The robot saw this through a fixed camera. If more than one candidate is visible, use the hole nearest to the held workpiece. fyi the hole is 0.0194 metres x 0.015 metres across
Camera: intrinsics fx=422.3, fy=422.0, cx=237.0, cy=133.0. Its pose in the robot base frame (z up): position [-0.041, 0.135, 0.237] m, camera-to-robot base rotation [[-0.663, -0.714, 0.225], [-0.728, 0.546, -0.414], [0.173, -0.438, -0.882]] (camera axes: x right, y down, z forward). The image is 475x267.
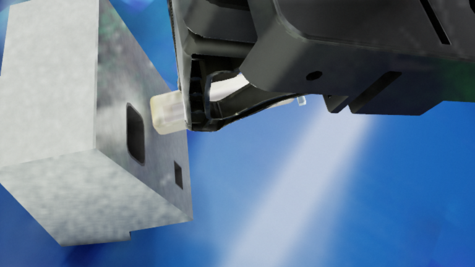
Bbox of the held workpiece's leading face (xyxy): [147, 96, 159, 137]
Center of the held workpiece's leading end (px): (153, 117)
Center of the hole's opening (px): (135, 134)
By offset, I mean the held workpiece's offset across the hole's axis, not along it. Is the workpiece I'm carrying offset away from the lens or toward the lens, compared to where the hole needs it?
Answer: It's offset away from the lens.
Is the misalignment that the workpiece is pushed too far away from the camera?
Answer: Yes
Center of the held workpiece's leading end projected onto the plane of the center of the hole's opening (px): (146, 118)
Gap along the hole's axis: 3.1 mm
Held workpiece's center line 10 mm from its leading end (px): (177, 110)
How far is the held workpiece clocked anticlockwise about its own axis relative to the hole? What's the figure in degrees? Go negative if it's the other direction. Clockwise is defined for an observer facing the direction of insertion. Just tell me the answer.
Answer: 0
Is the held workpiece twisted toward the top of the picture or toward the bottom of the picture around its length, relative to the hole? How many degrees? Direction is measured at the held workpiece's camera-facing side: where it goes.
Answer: 0 degrees
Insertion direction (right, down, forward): [-0.97, 0.19, 0.13]
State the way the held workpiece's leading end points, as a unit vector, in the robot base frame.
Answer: [0.48, 0.82, -0.31]
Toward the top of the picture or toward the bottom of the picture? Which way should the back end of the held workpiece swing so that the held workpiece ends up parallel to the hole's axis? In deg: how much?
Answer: 3 degrees down
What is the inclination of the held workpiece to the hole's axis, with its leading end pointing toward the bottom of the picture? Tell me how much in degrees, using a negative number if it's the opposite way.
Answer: 3
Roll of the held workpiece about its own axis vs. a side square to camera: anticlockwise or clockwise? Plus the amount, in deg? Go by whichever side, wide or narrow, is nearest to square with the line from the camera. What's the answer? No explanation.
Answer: 31 degrees clockwise
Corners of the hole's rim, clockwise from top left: (126, 101), (143, 119), (144, 166), (127, 151)
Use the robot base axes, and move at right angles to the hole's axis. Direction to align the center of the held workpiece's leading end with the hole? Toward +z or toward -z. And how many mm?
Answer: 9.5 mm +z
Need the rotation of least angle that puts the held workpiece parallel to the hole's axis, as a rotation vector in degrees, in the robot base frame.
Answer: [-4, 0, -5]
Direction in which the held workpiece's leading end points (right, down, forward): [-0.97, 0.24, 0.04]
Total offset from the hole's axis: 15.4 mm
